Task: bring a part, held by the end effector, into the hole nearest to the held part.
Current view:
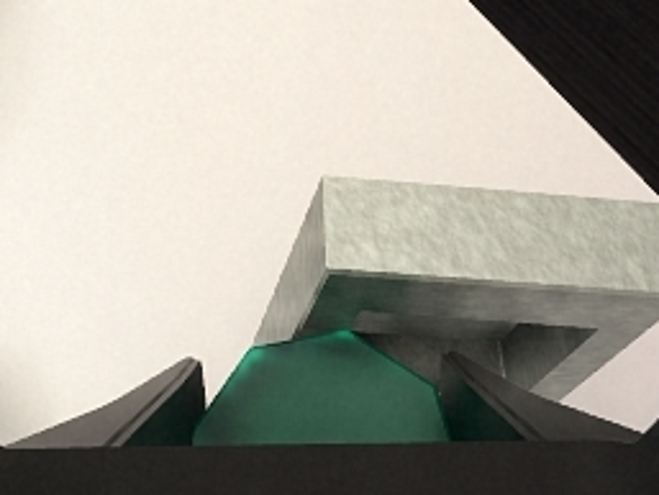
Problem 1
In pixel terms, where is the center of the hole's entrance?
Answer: (443, 363)
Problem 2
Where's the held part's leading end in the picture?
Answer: (305, 392)
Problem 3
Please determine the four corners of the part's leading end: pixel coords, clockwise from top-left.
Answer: (239, 348), (356, 324), (362, 429), (262, 450)
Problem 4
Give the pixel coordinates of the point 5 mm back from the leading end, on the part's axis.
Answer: (311, 423)
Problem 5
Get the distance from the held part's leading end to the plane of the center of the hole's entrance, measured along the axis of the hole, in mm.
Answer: 4.1
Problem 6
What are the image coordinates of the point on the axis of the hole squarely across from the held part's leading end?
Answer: (446, 389)
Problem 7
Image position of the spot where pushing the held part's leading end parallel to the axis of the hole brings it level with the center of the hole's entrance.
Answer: (305, 366)
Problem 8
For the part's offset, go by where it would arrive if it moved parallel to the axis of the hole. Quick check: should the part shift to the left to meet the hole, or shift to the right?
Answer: It should shift to the right.
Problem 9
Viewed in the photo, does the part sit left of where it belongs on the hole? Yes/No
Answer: Yes
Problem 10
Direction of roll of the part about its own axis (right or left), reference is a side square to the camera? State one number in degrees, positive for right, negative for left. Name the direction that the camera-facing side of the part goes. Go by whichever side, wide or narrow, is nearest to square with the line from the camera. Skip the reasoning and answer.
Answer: 1
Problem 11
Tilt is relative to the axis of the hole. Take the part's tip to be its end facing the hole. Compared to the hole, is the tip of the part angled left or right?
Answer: Left.
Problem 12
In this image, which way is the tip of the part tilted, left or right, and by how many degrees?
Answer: Left, 10 degrees
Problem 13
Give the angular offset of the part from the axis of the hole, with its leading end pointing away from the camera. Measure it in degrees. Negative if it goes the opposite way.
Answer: 6
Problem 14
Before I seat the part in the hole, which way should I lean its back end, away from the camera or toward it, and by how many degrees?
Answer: Away from the camera, by 6 degrees.
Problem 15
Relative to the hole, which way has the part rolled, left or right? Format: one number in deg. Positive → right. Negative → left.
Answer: -13
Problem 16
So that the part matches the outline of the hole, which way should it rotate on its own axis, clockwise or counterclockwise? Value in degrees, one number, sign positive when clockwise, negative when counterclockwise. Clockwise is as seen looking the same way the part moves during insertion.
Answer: 13
